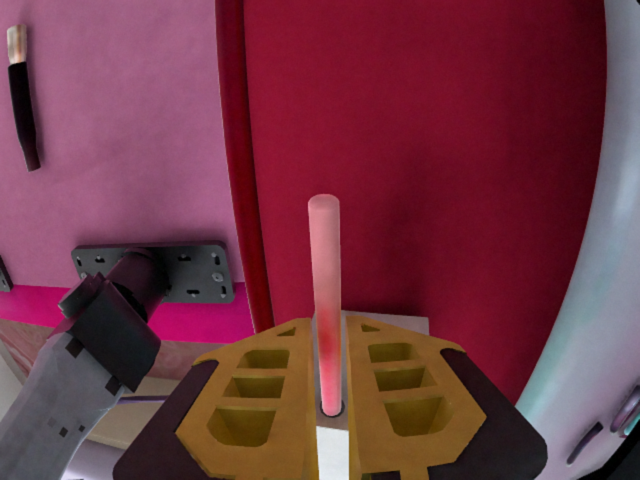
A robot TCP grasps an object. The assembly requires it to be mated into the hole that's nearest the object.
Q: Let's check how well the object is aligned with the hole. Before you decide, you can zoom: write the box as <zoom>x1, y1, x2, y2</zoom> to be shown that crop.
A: <zoom>270, 320, 380, 430</zoom>
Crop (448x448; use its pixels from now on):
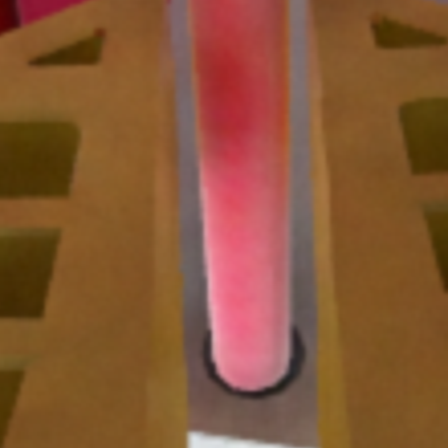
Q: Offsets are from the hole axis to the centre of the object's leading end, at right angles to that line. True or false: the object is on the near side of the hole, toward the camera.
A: True
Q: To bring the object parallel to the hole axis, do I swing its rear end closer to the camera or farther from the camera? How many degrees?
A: 1° farther
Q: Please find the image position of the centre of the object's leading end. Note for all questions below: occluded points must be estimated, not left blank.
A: [252, 359]
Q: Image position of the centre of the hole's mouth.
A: [253, 352]
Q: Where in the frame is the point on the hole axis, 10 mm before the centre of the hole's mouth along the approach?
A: [252, 291]
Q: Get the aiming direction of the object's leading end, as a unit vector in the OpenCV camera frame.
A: [0.05, 0.88, 0.47]
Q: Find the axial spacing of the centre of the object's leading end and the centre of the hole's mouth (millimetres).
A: 2.4
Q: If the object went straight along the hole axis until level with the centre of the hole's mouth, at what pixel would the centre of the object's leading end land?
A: [252, 373]
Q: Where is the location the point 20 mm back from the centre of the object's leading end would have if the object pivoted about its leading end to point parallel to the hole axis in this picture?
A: [248, 225]
